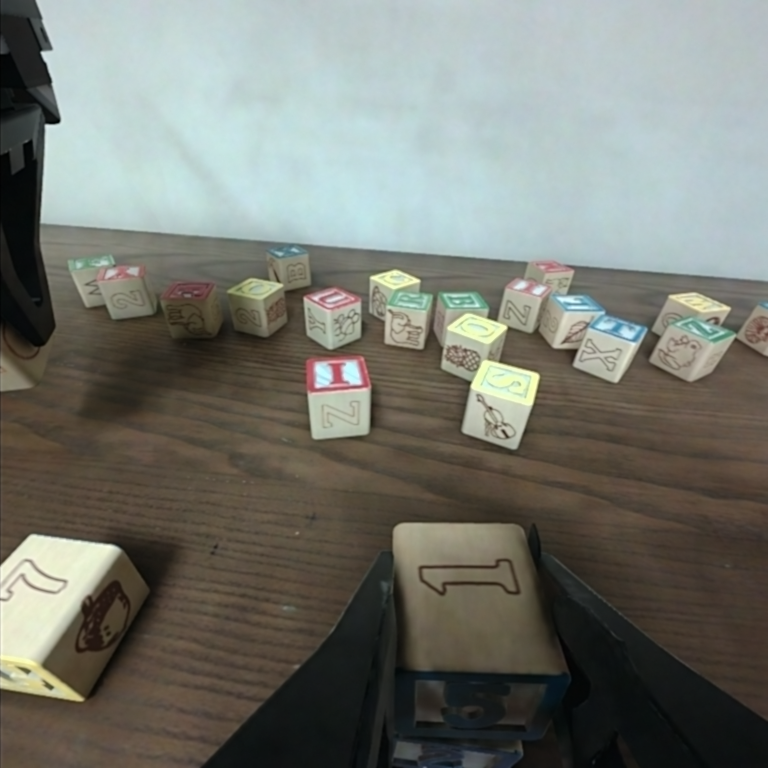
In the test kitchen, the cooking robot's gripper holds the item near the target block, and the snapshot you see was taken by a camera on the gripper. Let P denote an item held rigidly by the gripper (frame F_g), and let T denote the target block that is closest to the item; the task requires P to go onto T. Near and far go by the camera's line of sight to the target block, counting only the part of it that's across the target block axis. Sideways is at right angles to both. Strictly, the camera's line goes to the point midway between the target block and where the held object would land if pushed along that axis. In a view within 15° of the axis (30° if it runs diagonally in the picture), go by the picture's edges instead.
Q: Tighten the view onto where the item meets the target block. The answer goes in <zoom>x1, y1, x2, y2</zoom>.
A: <zoom>330, 498, 600, 768</zoom>
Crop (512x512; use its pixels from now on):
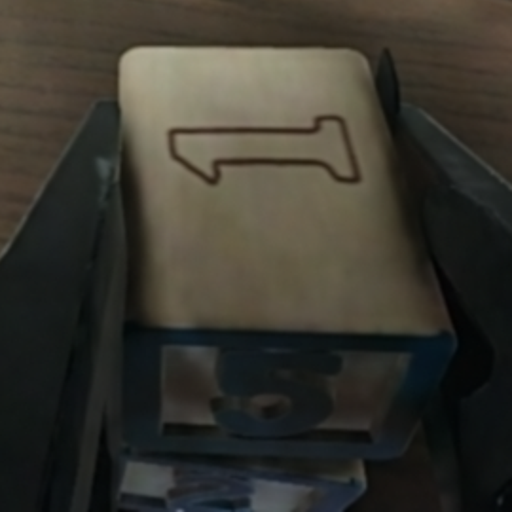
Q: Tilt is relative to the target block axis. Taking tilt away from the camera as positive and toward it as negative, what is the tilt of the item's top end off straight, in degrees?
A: +2°
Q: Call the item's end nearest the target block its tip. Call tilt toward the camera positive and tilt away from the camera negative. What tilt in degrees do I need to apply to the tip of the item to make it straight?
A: -2°
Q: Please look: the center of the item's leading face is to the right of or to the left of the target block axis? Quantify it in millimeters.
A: right, 0.6 mm
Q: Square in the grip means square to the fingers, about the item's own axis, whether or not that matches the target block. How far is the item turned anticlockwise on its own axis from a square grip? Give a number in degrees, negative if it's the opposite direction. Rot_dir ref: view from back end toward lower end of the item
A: 2
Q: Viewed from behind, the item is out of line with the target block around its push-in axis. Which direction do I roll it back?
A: Clockwise
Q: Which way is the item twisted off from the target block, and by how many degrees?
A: Counterclockwise, 3°
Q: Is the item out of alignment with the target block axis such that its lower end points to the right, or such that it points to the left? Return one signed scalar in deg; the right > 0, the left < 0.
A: 6
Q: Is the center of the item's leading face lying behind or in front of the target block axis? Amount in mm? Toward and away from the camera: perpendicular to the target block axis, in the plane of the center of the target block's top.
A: behind, 0.4 mm
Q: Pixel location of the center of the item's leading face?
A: [242, 300]
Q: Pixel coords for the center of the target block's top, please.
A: [233, 311]
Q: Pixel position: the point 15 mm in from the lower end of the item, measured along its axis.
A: [251, 239]
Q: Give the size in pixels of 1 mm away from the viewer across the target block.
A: 8.3
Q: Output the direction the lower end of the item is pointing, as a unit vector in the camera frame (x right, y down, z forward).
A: [0.04, 0.85, 0.52]
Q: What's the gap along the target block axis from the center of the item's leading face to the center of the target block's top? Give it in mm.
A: 3.7 mm
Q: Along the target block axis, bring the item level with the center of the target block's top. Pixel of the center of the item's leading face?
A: [238, 311]
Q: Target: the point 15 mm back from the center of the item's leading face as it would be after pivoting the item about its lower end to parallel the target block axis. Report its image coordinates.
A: [263, 251]
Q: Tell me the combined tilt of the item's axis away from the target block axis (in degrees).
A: 7°
